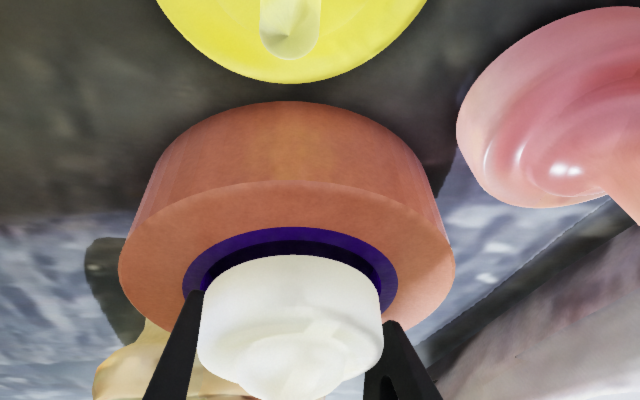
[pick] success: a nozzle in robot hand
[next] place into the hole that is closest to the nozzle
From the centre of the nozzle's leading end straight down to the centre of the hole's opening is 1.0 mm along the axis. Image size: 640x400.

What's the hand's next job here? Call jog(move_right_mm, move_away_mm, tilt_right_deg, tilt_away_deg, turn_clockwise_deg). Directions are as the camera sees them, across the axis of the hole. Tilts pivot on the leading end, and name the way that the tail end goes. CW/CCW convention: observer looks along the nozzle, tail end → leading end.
jog(0.0, -2.6, 0, 0, 0)
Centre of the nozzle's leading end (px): (291, 304)
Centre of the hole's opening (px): (291, 297)
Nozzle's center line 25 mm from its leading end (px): (290, 390)
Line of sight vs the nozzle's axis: 62°
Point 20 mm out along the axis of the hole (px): (290, 364)
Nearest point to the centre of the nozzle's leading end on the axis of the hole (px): (291, 300)
